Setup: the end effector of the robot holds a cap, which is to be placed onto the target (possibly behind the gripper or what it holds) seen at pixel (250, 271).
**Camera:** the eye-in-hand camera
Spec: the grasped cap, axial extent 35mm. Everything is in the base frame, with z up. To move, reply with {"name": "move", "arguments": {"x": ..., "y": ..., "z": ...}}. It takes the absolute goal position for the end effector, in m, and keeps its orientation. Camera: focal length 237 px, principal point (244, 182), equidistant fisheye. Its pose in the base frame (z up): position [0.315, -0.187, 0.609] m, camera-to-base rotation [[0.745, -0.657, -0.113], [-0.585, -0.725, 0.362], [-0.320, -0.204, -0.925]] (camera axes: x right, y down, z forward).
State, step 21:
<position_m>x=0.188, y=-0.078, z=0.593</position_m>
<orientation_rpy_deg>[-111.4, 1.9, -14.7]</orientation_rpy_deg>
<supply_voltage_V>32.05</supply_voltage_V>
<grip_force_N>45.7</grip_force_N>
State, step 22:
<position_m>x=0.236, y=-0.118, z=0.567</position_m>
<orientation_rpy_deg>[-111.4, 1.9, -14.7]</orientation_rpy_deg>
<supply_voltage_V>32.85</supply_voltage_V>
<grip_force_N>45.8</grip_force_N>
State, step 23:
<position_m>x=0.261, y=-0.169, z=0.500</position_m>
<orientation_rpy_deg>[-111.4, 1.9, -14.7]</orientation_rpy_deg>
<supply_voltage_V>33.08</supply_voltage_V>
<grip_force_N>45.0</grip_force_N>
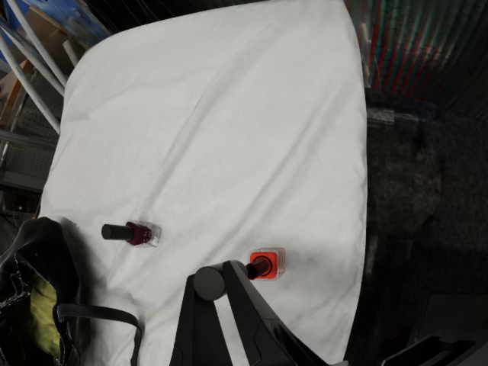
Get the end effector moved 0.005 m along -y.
{"name": "move", "arguments": {"x": 0.261, "y": -0.174, "z": 0.500}}
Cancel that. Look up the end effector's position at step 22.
x=0.236, y=-0.118, z=0.567
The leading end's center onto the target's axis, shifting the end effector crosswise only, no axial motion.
{"name": "move", "arguments": {"x": 0.259, "y": -0.172, "z": 0.500}}
